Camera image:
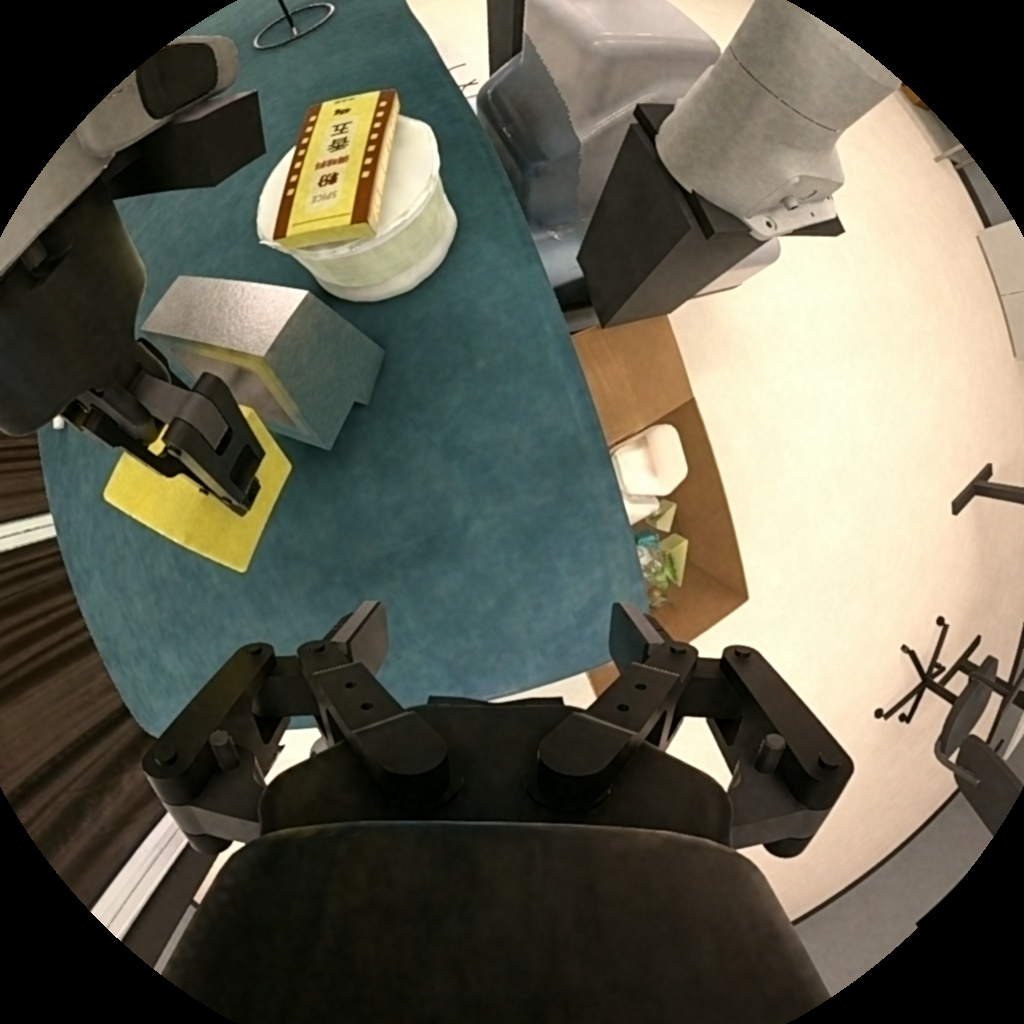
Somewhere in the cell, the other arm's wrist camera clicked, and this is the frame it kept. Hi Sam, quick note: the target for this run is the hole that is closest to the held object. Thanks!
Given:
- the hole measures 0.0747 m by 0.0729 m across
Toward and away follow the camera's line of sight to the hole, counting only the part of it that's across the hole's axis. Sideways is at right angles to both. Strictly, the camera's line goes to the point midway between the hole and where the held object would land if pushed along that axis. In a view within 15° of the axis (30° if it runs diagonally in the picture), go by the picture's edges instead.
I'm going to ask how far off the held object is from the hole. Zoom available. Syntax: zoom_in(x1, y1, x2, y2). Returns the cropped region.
zoom_in(130, 290, 410, 570)
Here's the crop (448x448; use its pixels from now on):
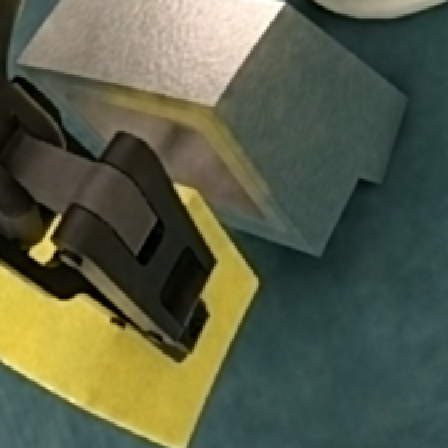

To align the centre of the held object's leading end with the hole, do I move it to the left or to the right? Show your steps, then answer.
Leading end at (162, 214), hole at (166, 158)
Gap along the axis ≈ 20.1 mm
Pushed straight in, it lands at (187, 167)
Its miss has a component of 22.8 px to the right
Scale that way ≈ 2.47 px/mm
Offset = 22.8 / 2.47 = 9.2 mm
=> Left

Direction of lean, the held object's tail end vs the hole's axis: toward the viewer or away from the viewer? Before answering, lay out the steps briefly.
If it were straight, the held object would be seen about 79° from end-on
It's seen about 76° from end-on
Its tail end leans 79 - 76 = 3° toward the viewer, so its leading end points away from the viewer
=> Toward
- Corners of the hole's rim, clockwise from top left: (58, 90), (197, 125), (272, 223), (145, 181)
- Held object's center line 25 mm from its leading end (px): (128, 274)
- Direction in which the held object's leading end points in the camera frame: [0.29, -0.89, 0.35]
